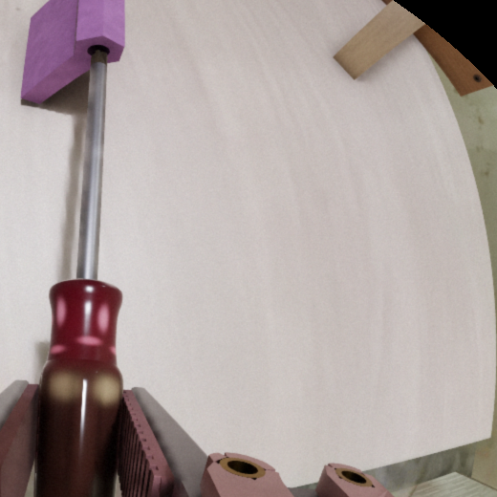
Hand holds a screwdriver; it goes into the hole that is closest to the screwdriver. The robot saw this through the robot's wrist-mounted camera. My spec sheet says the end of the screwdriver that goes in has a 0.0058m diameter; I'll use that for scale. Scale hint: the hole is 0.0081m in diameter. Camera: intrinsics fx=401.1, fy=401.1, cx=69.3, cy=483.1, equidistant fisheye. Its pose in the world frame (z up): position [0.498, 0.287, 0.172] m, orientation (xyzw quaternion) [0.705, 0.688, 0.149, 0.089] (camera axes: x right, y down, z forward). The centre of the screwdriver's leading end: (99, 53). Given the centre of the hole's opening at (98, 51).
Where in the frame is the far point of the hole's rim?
(98, 57)
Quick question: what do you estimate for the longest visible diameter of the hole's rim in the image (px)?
23 px
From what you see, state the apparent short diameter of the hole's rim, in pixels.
13 px
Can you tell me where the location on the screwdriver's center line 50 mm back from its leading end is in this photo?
(94, 141)
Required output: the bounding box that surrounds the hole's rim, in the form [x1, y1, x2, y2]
[87, 44, 109, 57]
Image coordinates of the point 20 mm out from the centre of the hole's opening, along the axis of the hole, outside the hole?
(97, 87)
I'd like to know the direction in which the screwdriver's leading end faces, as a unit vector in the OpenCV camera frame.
[0.06, -0.99, -0.16]
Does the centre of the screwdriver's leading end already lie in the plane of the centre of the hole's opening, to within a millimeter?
yes
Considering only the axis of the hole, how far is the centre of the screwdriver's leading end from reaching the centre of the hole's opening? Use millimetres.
1 mm
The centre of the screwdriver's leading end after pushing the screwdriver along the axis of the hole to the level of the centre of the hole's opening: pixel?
(99, 51)
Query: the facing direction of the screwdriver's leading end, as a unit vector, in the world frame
[-0.98, 0.09, -0.17]
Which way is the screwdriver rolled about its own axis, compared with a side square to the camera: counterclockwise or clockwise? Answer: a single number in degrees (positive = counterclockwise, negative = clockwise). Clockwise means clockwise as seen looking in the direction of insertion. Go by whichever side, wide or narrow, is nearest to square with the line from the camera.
-25
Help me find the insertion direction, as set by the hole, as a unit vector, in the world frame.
[-1.00, 0.06, 0.00]
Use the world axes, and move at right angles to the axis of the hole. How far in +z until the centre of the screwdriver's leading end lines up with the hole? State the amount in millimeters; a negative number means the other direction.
0
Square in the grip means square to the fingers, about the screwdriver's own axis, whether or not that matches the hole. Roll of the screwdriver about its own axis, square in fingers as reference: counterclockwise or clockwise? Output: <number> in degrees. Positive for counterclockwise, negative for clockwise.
-24
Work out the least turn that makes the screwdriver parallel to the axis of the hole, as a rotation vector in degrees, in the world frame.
[1, 10, 2]
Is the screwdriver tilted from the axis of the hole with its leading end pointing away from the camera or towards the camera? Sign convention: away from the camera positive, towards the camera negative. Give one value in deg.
10
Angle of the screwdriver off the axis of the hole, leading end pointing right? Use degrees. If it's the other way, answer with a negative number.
0
